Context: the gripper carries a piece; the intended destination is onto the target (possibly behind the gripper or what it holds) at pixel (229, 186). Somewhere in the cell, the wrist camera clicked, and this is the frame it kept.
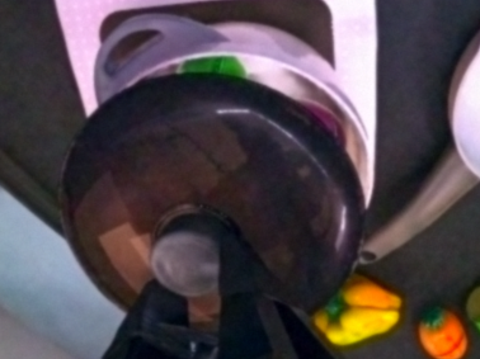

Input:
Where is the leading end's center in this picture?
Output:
(205, 225)
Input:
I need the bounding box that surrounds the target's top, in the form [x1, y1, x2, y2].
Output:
[93, 51, 373, 279]
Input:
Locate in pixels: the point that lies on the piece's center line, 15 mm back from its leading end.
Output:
(197, 247)
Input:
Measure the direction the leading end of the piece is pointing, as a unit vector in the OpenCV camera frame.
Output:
[0.19, -0.24, 0.95]
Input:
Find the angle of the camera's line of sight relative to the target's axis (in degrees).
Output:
39
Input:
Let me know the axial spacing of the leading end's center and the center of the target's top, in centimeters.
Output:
2.38
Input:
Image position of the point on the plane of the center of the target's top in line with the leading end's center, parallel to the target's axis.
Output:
(214, 185)
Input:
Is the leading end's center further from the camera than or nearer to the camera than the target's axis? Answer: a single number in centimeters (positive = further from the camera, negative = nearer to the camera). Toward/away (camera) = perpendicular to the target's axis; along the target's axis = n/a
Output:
+0.14
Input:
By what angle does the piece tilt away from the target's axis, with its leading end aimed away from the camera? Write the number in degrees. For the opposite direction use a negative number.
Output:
+11
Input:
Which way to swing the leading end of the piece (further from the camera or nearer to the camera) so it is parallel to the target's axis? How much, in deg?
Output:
11° nearer
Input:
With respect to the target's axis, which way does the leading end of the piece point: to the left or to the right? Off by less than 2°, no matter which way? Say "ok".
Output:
Right
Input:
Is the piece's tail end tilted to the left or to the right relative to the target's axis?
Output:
Left
